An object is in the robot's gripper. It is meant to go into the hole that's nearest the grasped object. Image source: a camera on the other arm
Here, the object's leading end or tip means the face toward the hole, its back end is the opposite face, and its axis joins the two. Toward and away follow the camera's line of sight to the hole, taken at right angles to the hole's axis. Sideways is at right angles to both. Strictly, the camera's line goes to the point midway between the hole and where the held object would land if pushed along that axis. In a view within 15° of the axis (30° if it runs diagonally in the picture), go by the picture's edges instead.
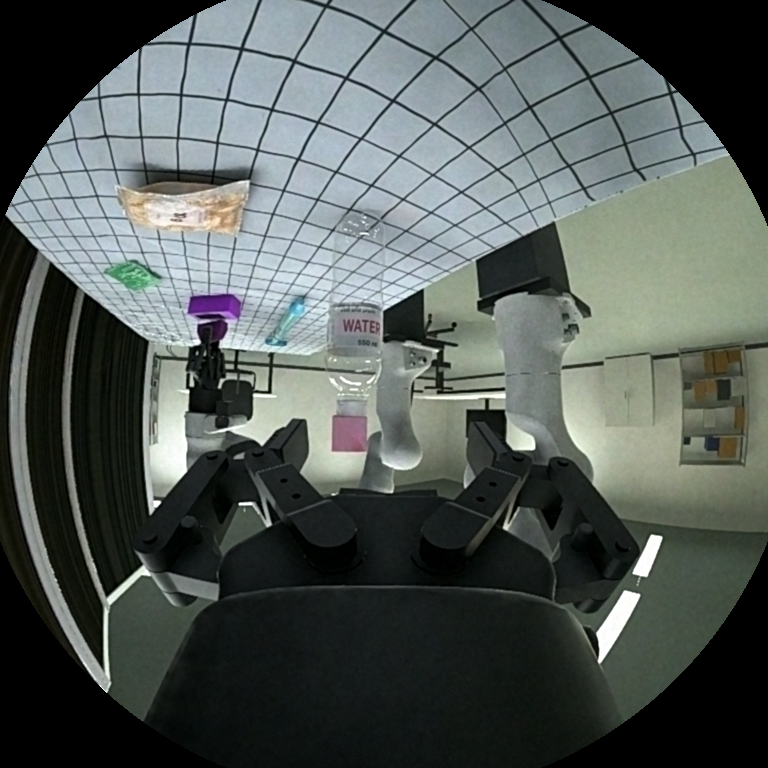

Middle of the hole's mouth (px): x=209, y=316
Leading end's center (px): x=212, y=323
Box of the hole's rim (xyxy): [193, 313, 226, 319]
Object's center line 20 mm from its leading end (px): x=212, y=332
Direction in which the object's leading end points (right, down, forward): [-0.11, -0.99, 0.07]
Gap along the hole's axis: 14.3 mm
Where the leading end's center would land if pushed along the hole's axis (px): x=213, y=317
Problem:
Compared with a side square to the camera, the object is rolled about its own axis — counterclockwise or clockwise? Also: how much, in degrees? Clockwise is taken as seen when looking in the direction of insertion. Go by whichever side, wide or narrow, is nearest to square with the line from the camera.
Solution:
30 deg counterclockwise
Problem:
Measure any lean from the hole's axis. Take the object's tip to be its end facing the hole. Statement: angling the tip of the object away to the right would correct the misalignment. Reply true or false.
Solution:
true
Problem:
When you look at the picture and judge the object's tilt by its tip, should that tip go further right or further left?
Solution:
The tip should go further right.
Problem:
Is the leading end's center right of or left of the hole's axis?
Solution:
Right
